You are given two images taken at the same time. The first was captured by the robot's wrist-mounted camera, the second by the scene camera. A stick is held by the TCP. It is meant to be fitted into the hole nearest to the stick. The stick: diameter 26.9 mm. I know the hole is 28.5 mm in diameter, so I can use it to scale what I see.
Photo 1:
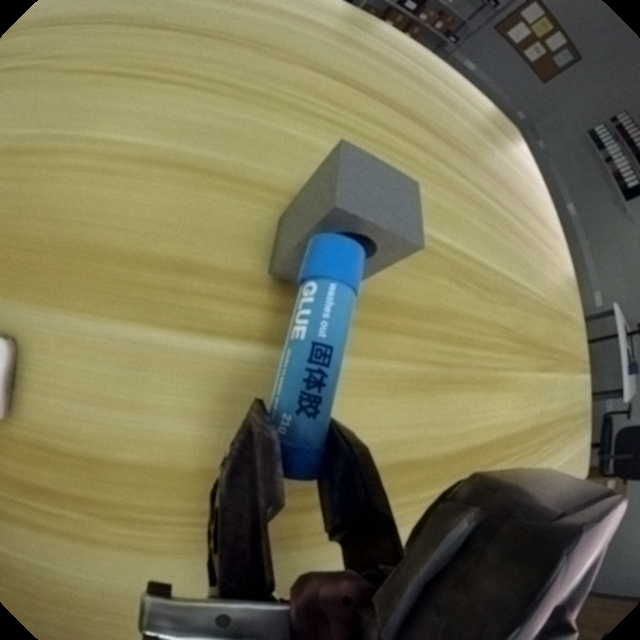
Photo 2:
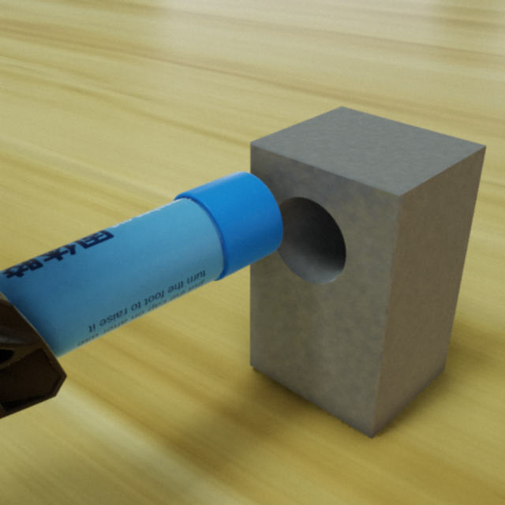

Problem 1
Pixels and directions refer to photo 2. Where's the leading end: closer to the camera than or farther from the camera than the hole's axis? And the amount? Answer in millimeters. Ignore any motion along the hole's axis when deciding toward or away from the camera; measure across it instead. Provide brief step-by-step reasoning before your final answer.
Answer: Photo 2: leading end at x=253, y=212, hole at x=307, y=241
Photo 1: leading end at x=337, y=249, hole at x=349, y=247
Let g be the gap along the axis, d the offset away from photo 2's camera, and s the offset downward in photo 2
s ≈ -15.0 mm
In photo 2 it looks 9.7 mm out along the axis: 0.72 g + 0.69 d + 0.03 s = 9.7
In photo 1 it looks -5.8 mm across the axis (right is positive): -0.99 d + 0.15 s = -5.8
Solving: g = 10.7 mm, d = 3.6 mm
Final answer: 3.6 mm farther
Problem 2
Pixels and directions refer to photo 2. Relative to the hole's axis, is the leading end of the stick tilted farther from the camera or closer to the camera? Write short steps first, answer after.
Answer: If it were straight, the stick would be seen about 49° from end-on
It's seen about 56° from end-on
Its back end leans 56 - 49 = 7° farther from the camera, so its leading end points closer to the camera
Final answer: Closer
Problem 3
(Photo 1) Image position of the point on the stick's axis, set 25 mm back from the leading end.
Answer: x=325, y=299
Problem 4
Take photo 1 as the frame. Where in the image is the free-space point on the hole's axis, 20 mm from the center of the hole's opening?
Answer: x=347, y=282
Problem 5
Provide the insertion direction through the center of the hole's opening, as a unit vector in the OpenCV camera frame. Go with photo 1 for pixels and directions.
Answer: [0.10, -0.95, 0.29]
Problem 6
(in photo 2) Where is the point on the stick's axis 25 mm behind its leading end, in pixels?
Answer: x=184, y=243
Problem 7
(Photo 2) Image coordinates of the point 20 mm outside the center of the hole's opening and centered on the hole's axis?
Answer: x=262, y=266
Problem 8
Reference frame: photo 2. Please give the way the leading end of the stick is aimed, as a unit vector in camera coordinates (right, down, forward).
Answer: [0.75, -0.37, 0.54]
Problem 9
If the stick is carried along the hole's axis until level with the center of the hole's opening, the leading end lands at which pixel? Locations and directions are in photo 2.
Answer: x=276, y=201
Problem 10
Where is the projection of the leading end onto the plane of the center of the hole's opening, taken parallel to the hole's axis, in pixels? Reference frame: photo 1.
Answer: x=338, y=231
